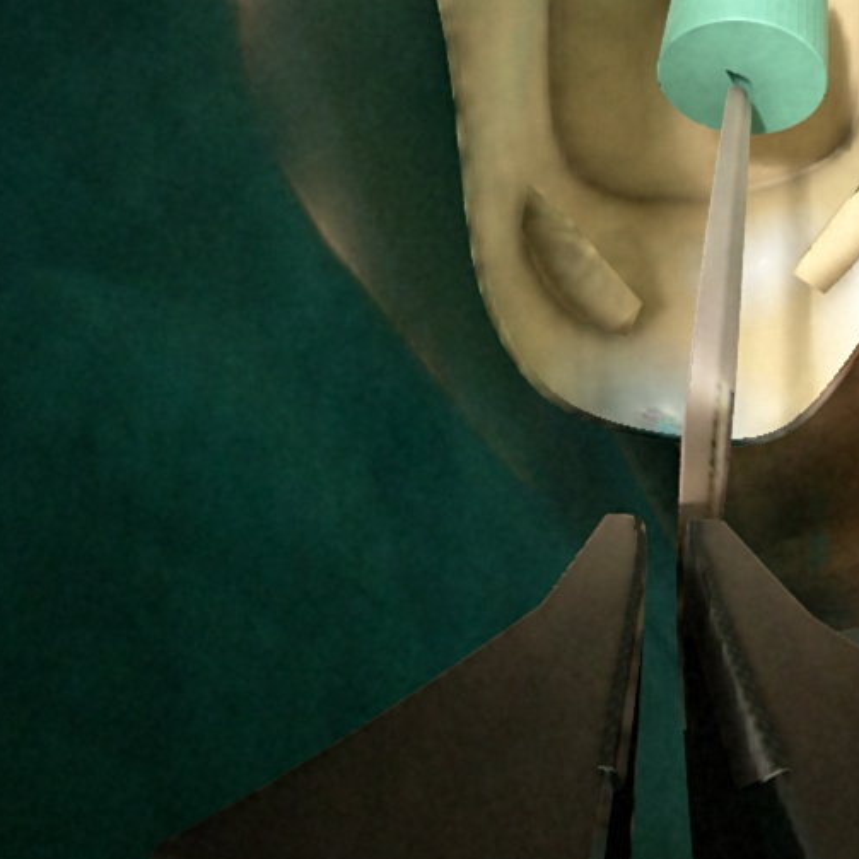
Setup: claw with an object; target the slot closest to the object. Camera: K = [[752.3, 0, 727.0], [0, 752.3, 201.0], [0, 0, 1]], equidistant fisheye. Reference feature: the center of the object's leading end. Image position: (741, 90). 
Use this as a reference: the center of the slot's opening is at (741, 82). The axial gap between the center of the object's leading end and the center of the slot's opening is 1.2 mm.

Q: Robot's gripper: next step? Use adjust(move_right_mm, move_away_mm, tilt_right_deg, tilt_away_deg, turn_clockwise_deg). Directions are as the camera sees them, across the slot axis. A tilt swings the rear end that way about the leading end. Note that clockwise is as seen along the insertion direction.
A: adjust(-0.1, -1.9, -1, 18, 0)
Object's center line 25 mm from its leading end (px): (736, 141)
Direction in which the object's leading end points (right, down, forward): [0.06, -0.62, 0.78]
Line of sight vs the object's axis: 30°
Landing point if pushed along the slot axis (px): (741, 86)
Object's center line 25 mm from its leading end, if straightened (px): (733, 165)
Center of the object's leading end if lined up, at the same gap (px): (741, 85)
